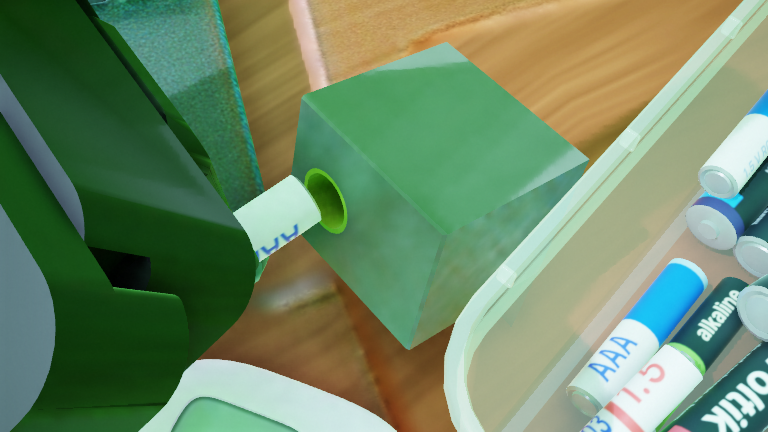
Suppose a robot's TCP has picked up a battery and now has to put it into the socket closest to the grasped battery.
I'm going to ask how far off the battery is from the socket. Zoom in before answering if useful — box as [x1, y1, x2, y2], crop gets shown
[220, 110, 390, 280]
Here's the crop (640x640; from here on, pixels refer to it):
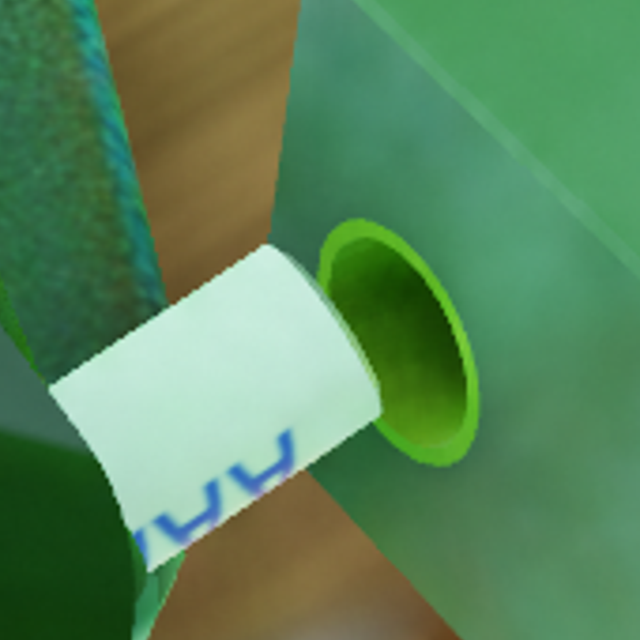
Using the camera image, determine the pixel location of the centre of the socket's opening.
[396, 343]
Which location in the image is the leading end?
[330, 325]
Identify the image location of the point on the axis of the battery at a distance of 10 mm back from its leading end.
[164, 436]
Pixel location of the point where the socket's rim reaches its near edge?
[449, 320]
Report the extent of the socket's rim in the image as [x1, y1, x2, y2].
[328, 237, 467, 448]
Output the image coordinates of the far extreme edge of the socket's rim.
[346, 365]
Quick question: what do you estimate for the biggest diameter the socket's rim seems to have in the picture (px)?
227 px
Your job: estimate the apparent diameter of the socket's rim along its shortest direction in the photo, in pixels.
111 px
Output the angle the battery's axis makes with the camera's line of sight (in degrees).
81 deg
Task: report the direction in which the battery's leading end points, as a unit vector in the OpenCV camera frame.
[0.80, -0.55, 0.22]
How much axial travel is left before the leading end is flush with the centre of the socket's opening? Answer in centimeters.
0.4 cm
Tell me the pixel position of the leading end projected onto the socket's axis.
[340, 369]
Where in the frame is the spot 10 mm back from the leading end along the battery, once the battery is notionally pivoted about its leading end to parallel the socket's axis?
[164, 399]
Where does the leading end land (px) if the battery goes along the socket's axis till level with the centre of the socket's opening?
[387, 300]
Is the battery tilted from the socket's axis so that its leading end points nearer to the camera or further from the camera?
Nearer
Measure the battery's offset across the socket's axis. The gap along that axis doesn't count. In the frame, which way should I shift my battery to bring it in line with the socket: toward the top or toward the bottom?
bottom
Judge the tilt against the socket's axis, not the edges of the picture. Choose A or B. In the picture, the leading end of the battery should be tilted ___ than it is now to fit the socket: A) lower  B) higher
A
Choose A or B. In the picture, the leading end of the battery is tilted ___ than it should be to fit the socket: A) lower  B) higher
B
